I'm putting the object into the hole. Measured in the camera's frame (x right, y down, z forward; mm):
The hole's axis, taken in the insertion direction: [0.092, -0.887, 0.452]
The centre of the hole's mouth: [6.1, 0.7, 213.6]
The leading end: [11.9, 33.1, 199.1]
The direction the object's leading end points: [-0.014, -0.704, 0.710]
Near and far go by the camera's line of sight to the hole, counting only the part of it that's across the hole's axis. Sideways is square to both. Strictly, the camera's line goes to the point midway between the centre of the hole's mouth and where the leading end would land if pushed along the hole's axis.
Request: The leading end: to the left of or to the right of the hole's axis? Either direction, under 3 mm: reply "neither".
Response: Right
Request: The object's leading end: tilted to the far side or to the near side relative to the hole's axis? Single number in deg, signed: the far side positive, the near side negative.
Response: 18
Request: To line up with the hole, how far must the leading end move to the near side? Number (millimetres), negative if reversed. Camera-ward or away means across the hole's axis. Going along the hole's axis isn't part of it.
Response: 1.8
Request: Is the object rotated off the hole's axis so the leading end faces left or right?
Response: Left
